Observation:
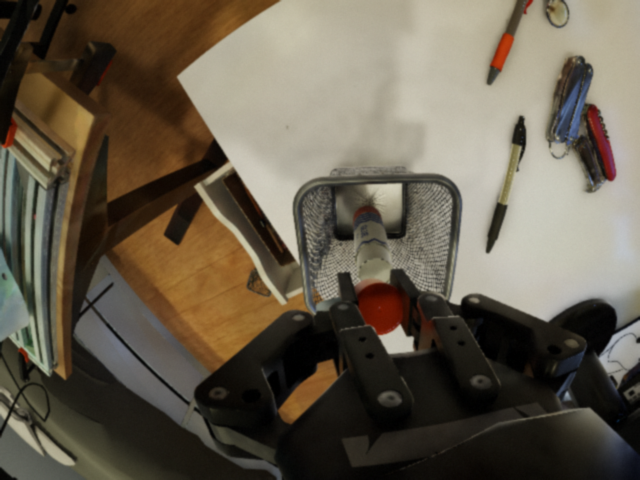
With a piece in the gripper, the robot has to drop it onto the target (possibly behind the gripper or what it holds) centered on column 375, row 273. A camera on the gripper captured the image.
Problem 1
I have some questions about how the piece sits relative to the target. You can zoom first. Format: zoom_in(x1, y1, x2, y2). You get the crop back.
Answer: zoom_in(290, 230, 420, 360)
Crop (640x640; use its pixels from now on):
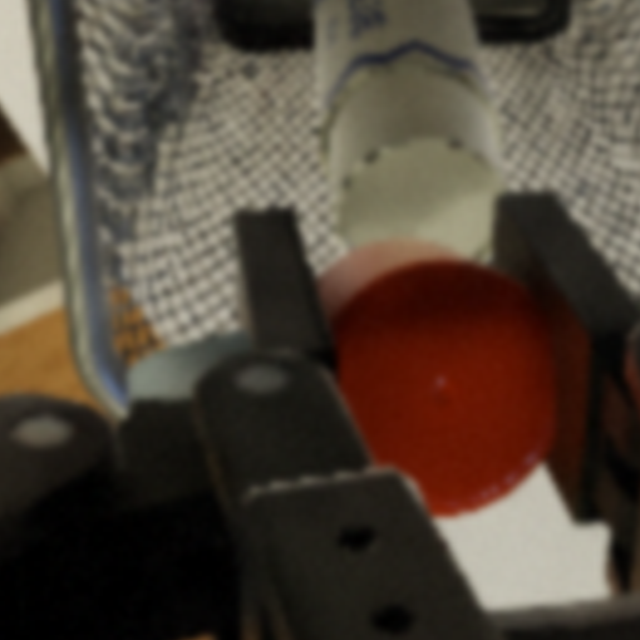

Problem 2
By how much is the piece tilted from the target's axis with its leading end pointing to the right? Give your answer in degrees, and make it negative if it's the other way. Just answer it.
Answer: -9.8

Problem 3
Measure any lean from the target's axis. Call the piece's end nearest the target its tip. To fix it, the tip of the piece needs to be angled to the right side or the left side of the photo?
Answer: It needs to be angled to the right side.

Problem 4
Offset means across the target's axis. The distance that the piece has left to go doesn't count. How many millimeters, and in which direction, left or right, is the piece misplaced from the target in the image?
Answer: 5 mm, left

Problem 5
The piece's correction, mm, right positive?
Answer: 5 mm

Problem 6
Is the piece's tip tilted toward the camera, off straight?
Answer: No.

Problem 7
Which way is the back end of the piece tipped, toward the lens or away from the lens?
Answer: Toward the lens
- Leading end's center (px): (400, 354)
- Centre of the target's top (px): (422, 215)
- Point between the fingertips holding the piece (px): (395, 283)
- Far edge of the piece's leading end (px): (422, 464)
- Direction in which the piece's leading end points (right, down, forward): [-0.01, 0.04, 1.00]
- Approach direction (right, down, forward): [0.09, -0.42, 0.90]
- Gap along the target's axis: 30 mm
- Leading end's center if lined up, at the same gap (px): (439, 349)
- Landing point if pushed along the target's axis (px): (387, 219)
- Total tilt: 28.2°
